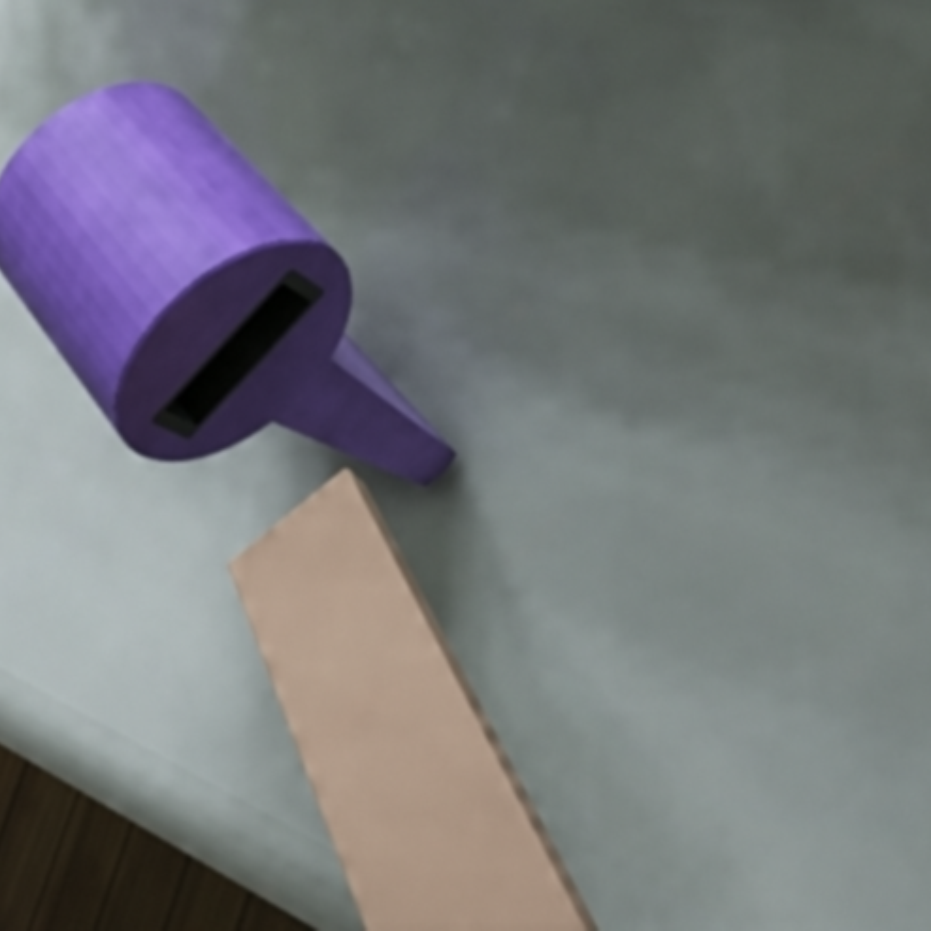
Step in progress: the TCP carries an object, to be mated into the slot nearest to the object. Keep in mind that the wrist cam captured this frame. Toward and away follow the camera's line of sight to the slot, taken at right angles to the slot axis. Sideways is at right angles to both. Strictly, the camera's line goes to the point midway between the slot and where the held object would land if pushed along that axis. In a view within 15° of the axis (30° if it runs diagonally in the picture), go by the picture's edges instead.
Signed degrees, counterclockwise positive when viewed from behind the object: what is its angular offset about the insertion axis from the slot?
-4

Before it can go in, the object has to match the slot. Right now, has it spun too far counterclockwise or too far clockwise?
clockwise

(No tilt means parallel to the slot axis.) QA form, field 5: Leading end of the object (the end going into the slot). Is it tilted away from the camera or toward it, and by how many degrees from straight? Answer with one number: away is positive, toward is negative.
21°

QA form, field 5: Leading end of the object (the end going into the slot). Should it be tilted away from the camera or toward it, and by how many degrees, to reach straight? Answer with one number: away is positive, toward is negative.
-21°

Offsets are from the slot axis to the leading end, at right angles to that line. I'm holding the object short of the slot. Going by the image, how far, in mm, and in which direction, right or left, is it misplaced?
9.1 mm, left

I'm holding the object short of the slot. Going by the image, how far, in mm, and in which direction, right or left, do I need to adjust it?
9.1 mm, right

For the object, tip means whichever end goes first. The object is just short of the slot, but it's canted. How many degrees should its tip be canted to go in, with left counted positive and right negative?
+10°

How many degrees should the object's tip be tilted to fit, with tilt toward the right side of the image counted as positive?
-10°

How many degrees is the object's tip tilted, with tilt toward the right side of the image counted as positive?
10°
